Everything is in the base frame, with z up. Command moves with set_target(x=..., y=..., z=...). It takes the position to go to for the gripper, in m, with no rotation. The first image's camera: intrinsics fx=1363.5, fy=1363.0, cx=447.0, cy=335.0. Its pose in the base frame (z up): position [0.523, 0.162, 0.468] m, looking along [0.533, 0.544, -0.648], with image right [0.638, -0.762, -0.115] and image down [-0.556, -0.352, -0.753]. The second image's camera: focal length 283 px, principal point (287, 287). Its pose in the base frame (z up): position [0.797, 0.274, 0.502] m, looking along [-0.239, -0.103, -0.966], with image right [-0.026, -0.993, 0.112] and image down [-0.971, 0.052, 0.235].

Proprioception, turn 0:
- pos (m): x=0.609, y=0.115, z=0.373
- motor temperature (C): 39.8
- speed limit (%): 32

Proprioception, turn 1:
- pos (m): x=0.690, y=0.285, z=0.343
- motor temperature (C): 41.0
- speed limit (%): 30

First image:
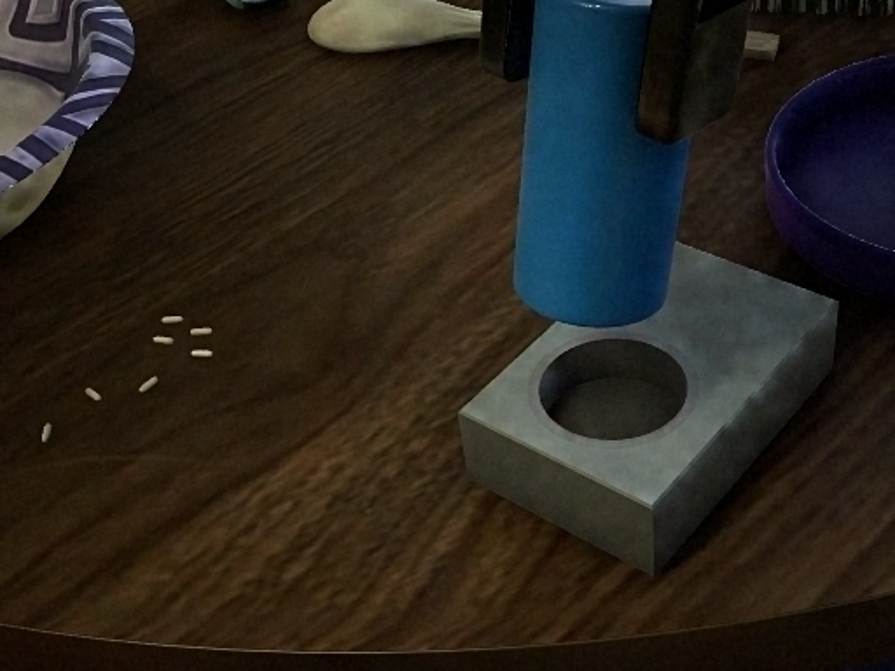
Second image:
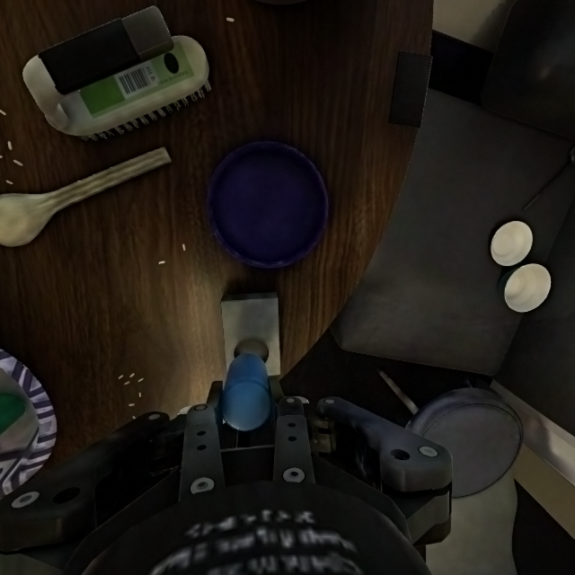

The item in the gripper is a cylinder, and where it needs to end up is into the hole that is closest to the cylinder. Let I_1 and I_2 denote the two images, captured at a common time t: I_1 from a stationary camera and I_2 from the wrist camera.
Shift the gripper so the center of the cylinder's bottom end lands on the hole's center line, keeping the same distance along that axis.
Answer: set_target(x=0.692, y=0.282, z=0.343)
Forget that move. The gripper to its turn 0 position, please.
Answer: set_target(x=0.609, y=0.115, z=0.373)
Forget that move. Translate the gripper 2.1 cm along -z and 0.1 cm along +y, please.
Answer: set_target(x=0.690, y=0.286, z=0.322)
